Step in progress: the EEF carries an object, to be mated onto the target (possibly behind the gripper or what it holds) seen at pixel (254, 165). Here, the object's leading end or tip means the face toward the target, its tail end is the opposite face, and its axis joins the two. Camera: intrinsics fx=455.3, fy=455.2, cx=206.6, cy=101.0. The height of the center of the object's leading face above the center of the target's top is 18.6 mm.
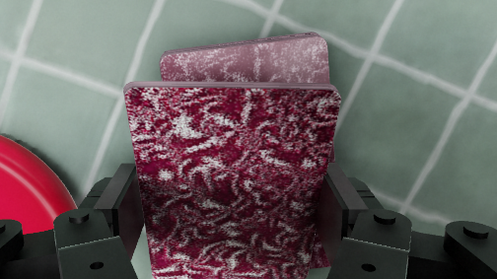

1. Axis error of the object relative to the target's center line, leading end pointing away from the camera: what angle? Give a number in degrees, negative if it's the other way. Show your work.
If it were straight, the object would be seen about 23° from end-on
It's seen about 47° from end-on
Its tail end leans 47 - 23 = 24° away from the camera, so its leading end points towards the camera
Answer: -24

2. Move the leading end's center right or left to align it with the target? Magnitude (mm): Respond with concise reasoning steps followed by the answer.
Leading end at (229, 192), target at (254, 165)
Gap along the axis ≈ 18.6 mm
Pushed straight on, it lands at (227, 171)
Its miss has a component of 27.7 px left
Scale that way ≈ 2.76 px/mm
Offset = 27.7 / 2.76 = 10.0 mm
Answer: Right, 10.0 mm

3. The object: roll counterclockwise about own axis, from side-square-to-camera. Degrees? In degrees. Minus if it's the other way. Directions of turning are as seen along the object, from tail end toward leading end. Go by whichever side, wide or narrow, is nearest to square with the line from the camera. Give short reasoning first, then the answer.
Across its leading end, its midline runs from (140, 191) to (319, 193)
Square to the camera, that would run from (140, 191) to (319, 192)
So it's rolled about 0°
Answer: 0

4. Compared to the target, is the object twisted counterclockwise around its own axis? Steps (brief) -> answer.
Across its leading end, its midline runs from (140, 191) to (319, 193)
Matched to the target, that would run from (141, 198) to (320, 186)
So it's rolled about 6° clockwise
Answer: No

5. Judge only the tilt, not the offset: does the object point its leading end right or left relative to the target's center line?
Right

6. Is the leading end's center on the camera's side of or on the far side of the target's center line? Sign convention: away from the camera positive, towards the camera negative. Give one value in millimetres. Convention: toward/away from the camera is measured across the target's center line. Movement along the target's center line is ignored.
+1.1

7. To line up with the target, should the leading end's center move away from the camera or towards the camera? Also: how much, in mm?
Towards, 1.1 mm

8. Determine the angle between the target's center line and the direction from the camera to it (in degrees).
20 deg
